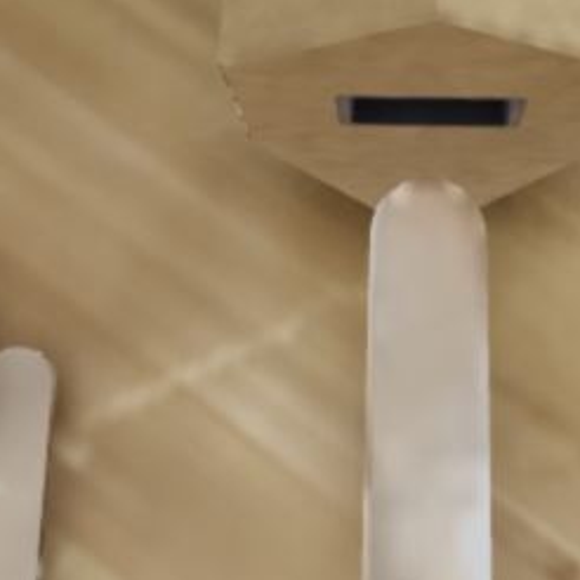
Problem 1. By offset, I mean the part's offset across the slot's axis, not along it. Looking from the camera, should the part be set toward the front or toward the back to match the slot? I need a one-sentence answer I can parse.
It should be set toward the back.

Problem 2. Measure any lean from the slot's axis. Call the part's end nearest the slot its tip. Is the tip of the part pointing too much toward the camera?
Yes
